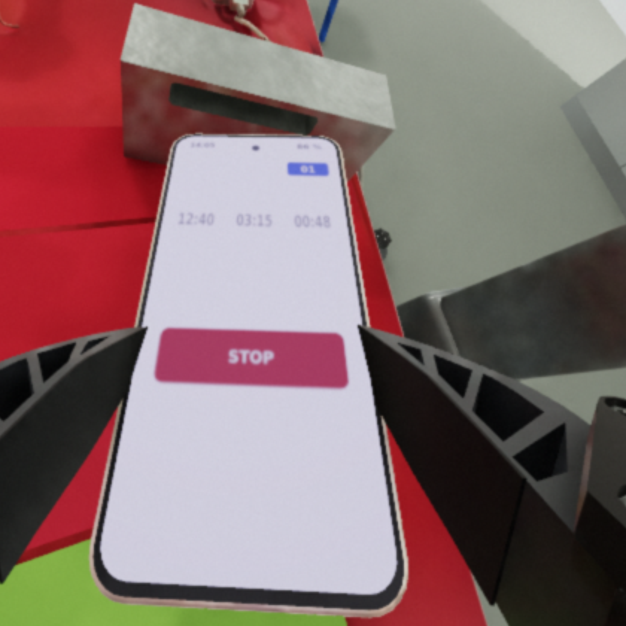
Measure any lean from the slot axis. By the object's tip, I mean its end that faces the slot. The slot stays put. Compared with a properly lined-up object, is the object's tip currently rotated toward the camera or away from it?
The tip is rotated 8° away from the camera.

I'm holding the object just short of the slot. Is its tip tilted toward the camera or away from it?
Away from the camera.

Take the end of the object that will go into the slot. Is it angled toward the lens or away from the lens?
Away from the lens

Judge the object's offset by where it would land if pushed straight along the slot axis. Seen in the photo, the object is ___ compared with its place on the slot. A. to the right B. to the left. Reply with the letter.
A

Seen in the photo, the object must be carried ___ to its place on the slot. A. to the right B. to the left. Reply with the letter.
B

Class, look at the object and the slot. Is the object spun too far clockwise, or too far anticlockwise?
anticlockwise

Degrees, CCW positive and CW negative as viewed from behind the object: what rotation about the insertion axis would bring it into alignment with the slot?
-16°

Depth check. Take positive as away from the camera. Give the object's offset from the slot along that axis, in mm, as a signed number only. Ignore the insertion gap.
-15.1

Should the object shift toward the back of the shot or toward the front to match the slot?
Toward the back
